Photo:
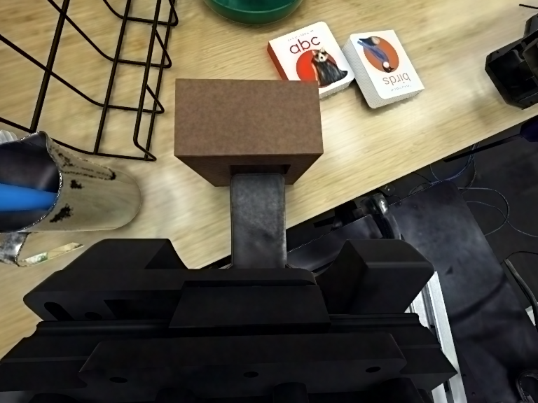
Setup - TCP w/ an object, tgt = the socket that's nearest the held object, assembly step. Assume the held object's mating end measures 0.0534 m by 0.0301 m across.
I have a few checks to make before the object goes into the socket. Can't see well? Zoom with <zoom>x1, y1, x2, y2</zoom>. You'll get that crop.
<zoom>190, 150, 330, 290</zoom>
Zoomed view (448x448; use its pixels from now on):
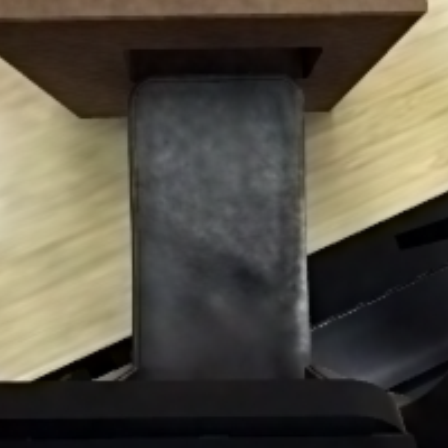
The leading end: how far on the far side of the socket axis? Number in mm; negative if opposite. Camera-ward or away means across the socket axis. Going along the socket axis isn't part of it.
15
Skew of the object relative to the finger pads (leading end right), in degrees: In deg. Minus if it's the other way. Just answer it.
-2
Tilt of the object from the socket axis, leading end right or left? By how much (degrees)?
Right, 1°
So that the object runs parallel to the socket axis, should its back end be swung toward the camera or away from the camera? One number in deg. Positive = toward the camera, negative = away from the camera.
-3
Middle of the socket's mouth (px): (220, 66)
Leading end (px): (214, 85)
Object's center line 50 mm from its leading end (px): (217, 246)
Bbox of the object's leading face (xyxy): [145, 69, 286, 99]
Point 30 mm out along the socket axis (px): (224, 170)
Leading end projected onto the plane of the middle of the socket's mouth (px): (213, 80)
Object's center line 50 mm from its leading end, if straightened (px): (219, 246)
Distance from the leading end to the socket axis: 15 mm
